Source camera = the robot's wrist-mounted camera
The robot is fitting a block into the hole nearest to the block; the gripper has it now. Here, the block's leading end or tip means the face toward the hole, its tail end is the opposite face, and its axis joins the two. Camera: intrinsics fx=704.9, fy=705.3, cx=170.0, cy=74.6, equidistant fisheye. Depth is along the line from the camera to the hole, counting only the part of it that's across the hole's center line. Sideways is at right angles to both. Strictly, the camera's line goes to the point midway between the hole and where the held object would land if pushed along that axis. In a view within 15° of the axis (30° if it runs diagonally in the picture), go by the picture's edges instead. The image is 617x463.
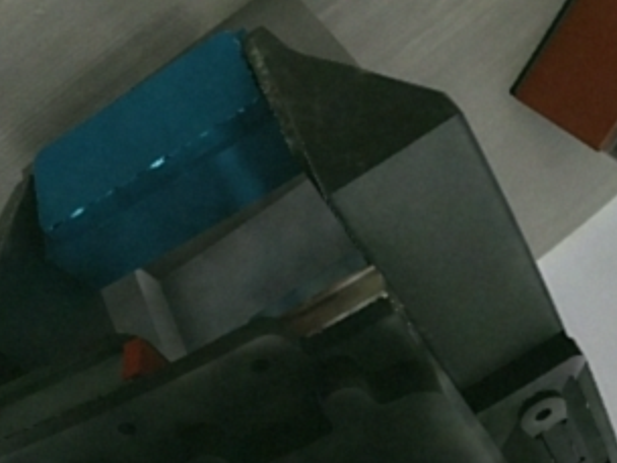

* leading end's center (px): (190, 182)
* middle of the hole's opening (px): (255, 242)
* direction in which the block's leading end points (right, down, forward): [0.54, 0.60, 0.60]
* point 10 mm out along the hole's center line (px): (237, 226)
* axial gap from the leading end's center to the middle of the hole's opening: 19.0 mm
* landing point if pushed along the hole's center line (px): (225, 215)
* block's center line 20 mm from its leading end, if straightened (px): (146, 141)
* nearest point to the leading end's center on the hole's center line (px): (220, 210)
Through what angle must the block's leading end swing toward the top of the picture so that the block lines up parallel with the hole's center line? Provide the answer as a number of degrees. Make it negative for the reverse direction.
0
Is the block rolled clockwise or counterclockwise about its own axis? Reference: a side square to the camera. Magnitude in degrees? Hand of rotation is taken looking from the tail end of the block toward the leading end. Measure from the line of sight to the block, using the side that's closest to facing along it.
clockwise, 21°
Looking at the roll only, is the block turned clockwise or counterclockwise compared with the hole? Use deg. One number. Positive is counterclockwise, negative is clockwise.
-6
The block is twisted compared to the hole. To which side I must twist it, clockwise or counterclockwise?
Counterclockwise
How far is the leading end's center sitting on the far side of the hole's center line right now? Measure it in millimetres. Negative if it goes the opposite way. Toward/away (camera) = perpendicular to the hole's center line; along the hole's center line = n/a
13.2
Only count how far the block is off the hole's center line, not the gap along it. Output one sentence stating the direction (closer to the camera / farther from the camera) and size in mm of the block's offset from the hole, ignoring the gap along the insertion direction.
The block is 13.2 mm farther from the camera.
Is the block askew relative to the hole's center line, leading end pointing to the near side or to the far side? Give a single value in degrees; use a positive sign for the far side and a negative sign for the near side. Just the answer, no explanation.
-3
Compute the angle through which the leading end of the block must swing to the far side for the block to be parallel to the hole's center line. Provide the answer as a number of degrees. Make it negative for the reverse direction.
3
